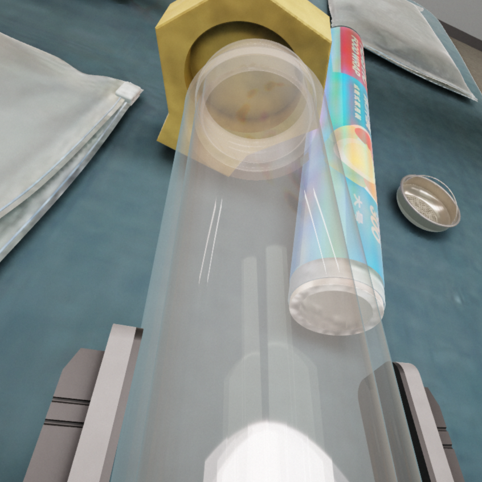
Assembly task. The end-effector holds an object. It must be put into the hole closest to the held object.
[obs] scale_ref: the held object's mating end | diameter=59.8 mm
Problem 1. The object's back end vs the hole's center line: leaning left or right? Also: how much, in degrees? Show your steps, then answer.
Leading end at (255, 95)
50 mm back along its center line: (257, 156)
If it were straight, that would be at (245, 155)
The difference has a component of 11.6 px right
At about 2.36 px/mm, that's 11.6 / 2.36 = 4.9 mm
Its back end leans asin(4.9 / 50) = 6° that way, so its leading end points left
=> 6° right
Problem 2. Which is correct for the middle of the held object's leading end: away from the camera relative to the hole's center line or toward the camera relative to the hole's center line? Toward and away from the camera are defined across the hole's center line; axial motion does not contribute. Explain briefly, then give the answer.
Leading end at (255, 95), hole at (243, 82)
Gap along the axis ≈ 4.2 mm
Pushed straight in, it lands at (256, 90)
Its miss has a component of 5.0 px away from the camera
Scale that way ≈ 1.77 px/mm
Offset = 5.0 / 1.77 = 2.8 mm
=> Away
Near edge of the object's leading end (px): (267, 38)
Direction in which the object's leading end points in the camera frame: [-0.05, -0.73, 0.68]
